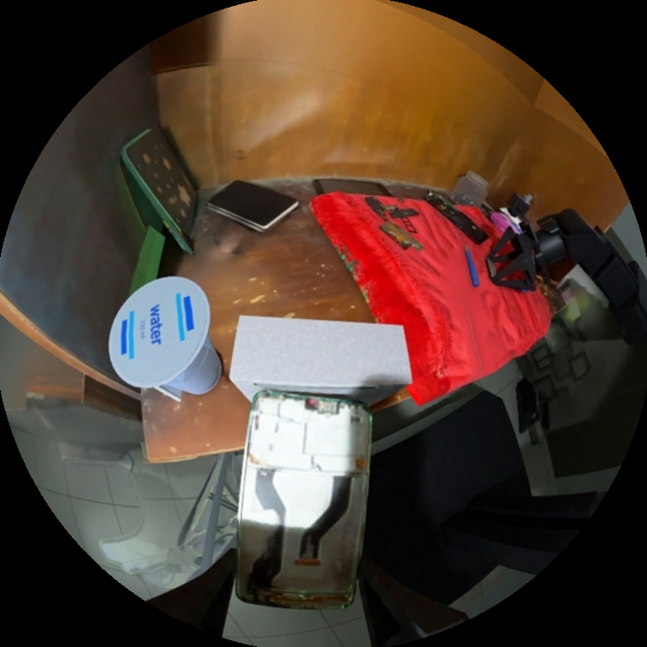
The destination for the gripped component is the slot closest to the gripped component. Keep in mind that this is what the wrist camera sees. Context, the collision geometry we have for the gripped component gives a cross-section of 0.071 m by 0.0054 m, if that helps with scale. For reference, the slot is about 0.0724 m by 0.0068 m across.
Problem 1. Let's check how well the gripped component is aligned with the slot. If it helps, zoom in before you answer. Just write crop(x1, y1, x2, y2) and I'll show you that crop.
crop(180, 320, 500, 640)
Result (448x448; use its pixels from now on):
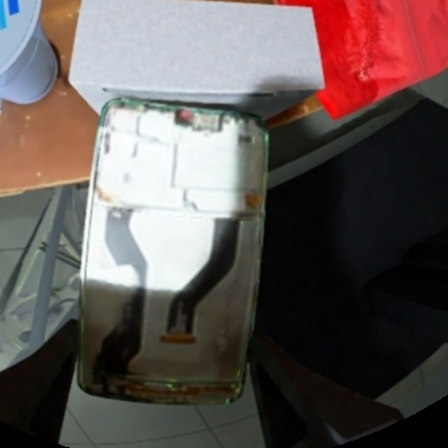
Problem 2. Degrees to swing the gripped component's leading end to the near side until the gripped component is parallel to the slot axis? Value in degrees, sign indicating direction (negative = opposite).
0
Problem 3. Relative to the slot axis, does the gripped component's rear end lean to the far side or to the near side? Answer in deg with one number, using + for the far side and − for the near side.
0
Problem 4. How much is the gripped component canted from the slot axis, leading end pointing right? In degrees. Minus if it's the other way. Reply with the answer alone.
+5
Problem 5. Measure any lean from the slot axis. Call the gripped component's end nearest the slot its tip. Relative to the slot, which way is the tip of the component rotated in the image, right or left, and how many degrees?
Right, 5 degrees
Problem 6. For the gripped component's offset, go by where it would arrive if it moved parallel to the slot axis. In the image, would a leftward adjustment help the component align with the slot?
No
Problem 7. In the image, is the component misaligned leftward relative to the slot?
Yes
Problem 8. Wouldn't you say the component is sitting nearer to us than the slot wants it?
No
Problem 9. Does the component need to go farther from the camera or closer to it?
Closer to the camera, by 7 mm.
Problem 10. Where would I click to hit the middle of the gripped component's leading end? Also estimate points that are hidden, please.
(187, 107)
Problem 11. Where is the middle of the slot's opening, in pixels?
(192, 94)
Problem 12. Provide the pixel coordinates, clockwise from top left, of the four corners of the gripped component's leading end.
(111, 96), (261, 112), (257, 115), (113, 98)
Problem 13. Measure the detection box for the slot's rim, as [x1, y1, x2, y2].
[102, 87, 279, 96]
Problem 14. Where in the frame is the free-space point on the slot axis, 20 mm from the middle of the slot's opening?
(192, 143)
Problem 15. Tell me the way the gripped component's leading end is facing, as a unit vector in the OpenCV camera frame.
[0.08, -0.86, 0.50]
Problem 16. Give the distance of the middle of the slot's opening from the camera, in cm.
13.1 cm
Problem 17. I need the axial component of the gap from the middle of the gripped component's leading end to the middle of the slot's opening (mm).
4
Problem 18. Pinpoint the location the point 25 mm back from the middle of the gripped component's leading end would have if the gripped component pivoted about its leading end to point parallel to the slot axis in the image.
(187, 166)
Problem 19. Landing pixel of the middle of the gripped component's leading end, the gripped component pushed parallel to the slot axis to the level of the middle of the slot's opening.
(187, 98)
